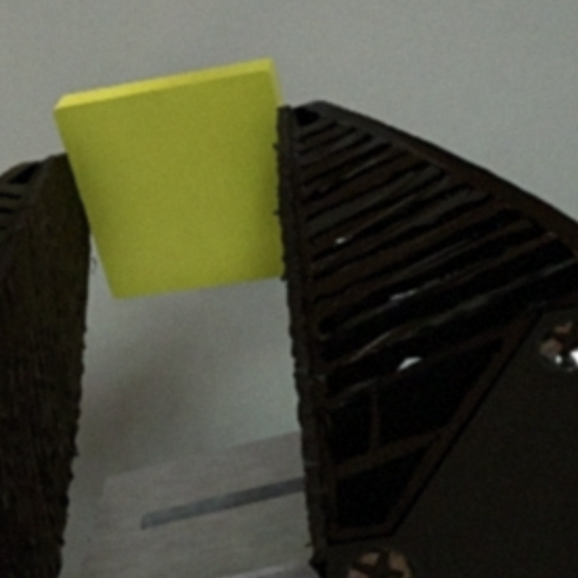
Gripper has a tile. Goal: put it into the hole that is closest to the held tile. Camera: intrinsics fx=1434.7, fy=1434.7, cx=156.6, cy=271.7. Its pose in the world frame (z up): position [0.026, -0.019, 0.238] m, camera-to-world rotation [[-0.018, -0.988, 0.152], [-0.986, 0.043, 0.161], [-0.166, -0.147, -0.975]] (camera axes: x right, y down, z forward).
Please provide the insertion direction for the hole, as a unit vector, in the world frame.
[-0.91, -0.19, -0.37]
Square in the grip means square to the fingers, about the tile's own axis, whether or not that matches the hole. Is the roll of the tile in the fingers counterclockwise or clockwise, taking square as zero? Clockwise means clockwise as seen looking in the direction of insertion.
clockwise
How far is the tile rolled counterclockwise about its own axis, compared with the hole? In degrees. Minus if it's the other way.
-12
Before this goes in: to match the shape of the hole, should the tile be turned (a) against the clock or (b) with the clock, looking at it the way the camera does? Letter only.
a
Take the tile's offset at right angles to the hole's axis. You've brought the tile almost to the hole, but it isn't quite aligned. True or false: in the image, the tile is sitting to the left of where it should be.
False
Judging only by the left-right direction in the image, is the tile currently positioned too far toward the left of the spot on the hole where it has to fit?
No
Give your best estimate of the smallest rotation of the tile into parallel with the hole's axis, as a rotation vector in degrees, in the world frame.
[-3, 14, 1]
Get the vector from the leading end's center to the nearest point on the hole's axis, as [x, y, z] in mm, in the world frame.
[-1.7, 2.8, 2.7]
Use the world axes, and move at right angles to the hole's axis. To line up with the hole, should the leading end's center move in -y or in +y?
+y
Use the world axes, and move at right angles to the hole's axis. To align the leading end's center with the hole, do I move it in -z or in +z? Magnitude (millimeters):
2.7 mm +z
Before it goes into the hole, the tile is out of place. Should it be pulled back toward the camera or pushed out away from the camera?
Pulled back
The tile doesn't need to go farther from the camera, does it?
No, it doesn't.
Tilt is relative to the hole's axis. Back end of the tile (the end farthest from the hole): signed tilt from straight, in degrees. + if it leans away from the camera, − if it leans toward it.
-15°
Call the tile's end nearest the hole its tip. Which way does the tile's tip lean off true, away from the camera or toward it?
Away
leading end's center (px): (216, 278)
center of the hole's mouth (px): (247, 496)
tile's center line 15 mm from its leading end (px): (184, 166)
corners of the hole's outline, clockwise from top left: (143, 514), (353, 464), (356, 478), (140, 530)
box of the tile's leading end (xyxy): [113, 256, 321, 299]
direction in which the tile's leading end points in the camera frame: [0.26, 0.86, 0.44]
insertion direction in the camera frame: [0.27, 0.94, 0.19]
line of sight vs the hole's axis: 69°
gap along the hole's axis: 26.5 mm
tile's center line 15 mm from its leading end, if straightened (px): (182, 157)
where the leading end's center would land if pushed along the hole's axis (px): (272, 482)
